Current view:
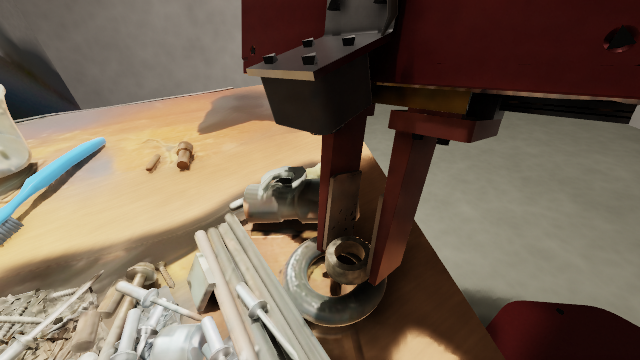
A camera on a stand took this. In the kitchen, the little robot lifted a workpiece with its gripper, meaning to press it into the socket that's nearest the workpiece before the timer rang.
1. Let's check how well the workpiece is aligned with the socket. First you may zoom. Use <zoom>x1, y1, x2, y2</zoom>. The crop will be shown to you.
<zoom>260, 190, 430, 360</zoom>
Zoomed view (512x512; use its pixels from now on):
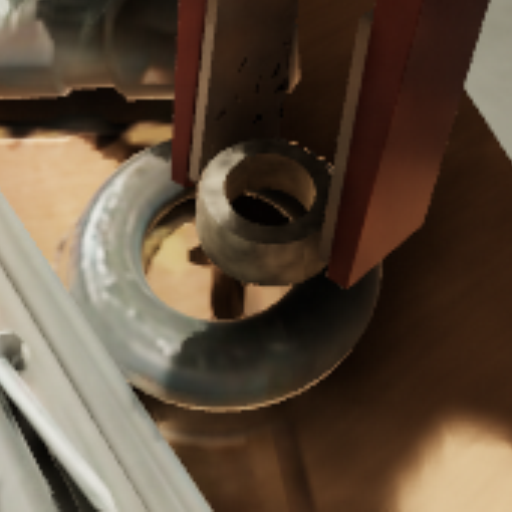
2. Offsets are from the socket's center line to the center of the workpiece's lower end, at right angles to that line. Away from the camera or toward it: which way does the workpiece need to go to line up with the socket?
away
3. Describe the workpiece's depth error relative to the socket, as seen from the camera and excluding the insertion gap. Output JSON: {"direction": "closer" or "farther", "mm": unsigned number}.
{"direction": "closer", "mm": 1.6}
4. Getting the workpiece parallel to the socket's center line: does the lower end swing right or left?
Right
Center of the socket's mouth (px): (219, 232)
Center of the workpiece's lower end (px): (267, 222)
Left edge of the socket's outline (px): (119, 238)
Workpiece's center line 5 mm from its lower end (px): (268, 202)
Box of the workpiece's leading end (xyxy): [195, 167, 340, 286]
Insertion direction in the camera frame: [0.09, 0.82, 0.57]
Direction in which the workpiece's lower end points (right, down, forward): [0.03, 0.82, 0.57]
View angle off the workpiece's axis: 38°
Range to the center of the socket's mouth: 14.0 cm
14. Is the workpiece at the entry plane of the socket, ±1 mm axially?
No
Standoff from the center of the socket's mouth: 3.8 mm
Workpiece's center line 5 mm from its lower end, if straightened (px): (266, 202)
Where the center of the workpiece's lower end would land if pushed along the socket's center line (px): (268, 237)
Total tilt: 3°
